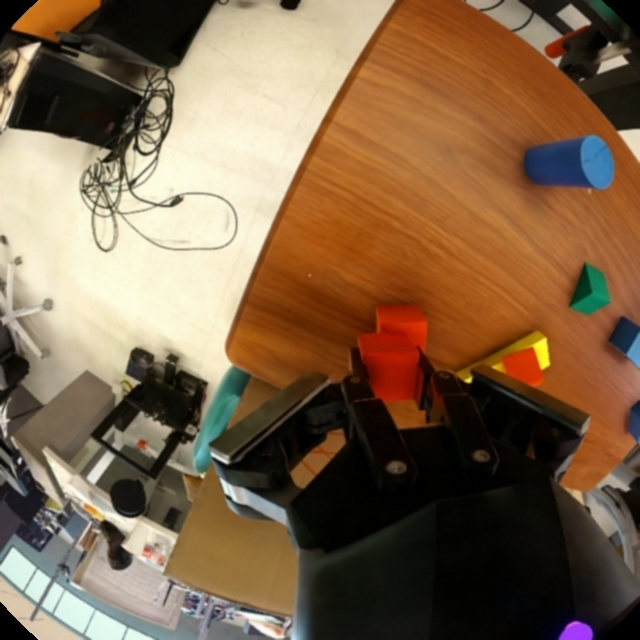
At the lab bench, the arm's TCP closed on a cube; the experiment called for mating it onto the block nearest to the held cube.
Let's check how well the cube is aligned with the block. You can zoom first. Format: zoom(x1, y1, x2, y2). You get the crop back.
zoom(300, 280, 440, 420)
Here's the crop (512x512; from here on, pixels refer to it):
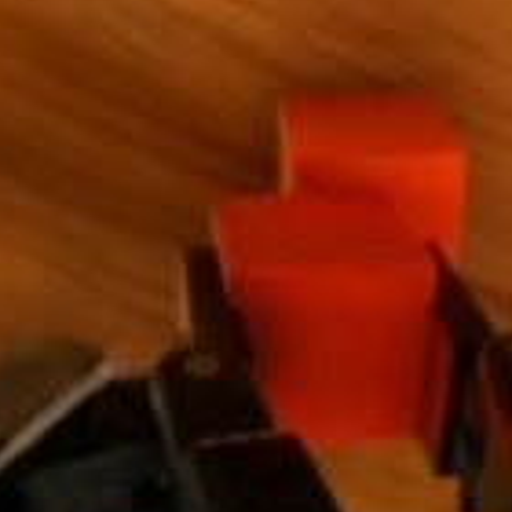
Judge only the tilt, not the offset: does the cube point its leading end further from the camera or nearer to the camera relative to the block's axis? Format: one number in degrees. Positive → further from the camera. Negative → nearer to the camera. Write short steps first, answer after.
Leading end at (300, 273)
30 mm back along its center line: (332, 360)
If it were straight, that would be at (318, 378)
The difference has a component of 13.1 px nearer to the camera
At about 5.68 px/mm, that's 13.1 / 5.68 = 2.3 mm
Its tail end leans asin(2.3 / 30) = 4° that way, so its leading end points further from the camera
So: 4
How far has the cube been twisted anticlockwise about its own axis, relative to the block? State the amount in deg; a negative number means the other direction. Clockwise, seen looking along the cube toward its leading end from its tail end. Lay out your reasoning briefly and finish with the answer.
Across its leading end, its midline runs from (212, 277) to (386, 268)
Matched to the block, that would run from (212, 278) to (386, 267)
So it's rolled about 1° clockwise
So: -1
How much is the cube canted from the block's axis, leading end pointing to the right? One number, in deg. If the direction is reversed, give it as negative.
-5
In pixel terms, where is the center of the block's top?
(378, 236)
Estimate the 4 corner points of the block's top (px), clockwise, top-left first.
(293, 157), (467, 151), (453, 308), (291, 315)
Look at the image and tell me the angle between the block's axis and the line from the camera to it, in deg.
30°
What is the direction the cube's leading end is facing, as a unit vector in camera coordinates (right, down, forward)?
[0.04, -0.30, 0.95]
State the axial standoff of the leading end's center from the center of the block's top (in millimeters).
3.0 mm
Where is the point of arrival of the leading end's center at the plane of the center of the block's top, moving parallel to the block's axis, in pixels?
(298, 264)
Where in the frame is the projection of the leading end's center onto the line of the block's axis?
(380, 245)
